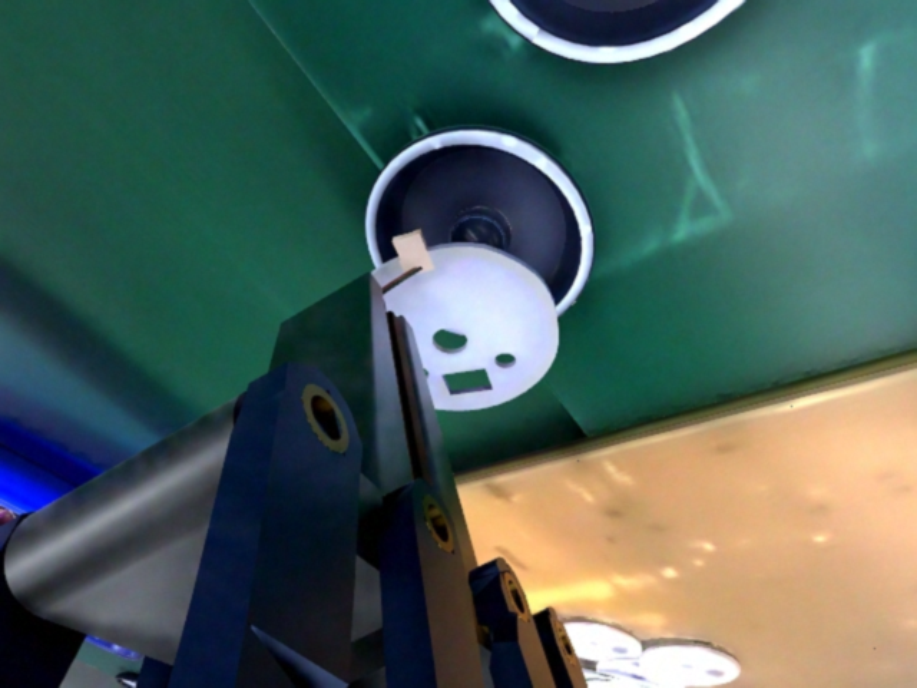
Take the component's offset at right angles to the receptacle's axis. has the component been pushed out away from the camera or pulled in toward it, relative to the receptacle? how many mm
pushed out away from the camera, 6.1 mm
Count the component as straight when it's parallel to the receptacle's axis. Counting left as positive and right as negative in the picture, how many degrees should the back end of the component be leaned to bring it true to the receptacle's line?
9°
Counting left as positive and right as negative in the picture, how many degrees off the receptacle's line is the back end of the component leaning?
-9°
